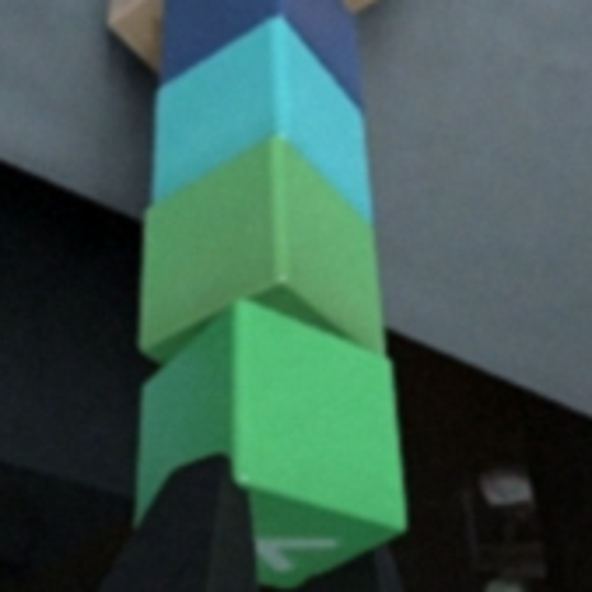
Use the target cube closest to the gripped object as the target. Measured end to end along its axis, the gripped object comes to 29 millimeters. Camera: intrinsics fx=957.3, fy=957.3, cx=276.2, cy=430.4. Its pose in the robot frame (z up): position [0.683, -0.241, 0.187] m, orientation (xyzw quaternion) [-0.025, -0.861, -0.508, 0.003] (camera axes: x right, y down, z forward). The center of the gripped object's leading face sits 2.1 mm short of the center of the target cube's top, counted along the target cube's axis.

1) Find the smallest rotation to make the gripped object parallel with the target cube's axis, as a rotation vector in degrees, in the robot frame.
[-1, 0, 0]
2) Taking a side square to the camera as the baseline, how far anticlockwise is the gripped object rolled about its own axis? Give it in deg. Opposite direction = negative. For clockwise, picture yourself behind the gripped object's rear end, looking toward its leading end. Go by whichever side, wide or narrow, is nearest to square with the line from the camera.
-35
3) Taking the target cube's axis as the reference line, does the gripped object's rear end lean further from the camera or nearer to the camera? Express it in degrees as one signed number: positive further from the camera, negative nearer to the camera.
-1
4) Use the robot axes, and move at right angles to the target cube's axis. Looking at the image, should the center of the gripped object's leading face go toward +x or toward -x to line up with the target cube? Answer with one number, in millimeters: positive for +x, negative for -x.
0
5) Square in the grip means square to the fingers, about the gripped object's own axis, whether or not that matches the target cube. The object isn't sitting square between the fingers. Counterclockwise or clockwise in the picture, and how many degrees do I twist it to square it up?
Clockwise, 15°
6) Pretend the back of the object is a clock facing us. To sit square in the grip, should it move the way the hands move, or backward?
It should move the way the hands move, 15°.
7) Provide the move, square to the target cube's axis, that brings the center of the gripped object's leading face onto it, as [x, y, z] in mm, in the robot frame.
[0.0, -0.4, 0.0]
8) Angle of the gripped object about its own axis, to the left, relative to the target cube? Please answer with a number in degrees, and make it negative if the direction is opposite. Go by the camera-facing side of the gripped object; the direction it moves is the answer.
18
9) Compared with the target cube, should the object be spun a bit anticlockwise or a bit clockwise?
clockwise
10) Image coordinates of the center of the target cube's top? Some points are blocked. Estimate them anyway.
[264, 359]
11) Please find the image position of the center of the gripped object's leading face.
[264, 371]
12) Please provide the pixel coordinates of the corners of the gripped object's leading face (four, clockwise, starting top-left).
[138, 385], [238, 292], [395, 357], [285, 434]
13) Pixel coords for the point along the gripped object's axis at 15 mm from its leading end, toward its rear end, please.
[266, 455]
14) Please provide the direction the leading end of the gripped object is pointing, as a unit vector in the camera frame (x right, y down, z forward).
[-0.02, -0.87, 0.49]
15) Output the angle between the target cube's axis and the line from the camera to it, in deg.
57
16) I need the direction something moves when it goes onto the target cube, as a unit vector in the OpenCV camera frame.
[-0.03, -0.87, 0.48]
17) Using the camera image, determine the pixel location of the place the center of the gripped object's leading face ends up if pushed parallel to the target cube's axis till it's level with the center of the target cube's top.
[264, 360]
